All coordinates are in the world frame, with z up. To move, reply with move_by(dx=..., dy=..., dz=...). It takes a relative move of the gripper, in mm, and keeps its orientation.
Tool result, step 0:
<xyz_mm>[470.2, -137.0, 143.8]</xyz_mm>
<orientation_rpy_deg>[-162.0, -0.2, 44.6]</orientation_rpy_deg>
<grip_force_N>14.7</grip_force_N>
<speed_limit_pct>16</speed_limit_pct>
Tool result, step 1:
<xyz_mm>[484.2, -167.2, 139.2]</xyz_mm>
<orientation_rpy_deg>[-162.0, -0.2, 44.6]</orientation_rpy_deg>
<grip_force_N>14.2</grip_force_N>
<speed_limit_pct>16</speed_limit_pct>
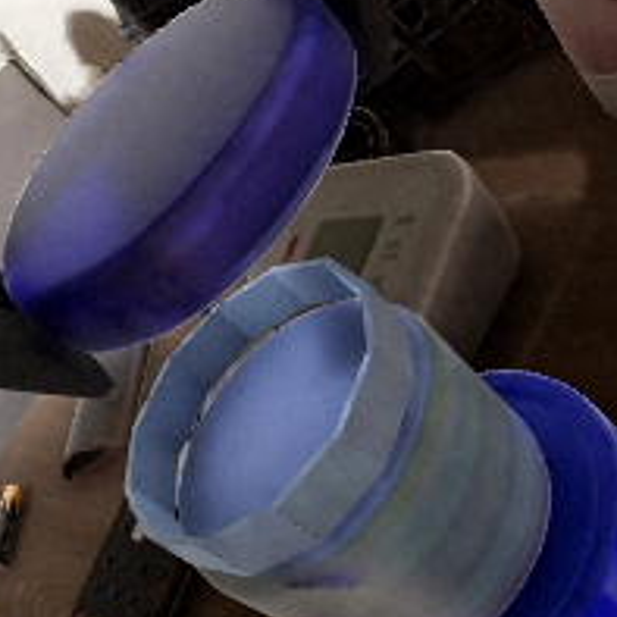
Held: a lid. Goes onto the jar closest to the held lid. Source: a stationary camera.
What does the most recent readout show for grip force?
14.2 N
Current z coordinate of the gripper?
139.2 mm
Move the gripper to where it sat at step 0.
move_by(dx=-14.0, dy=30.2, dz=4.6)
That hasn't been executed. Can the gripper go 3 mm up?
move_by(dx=0.0, dy=0.0, dz=3.0)
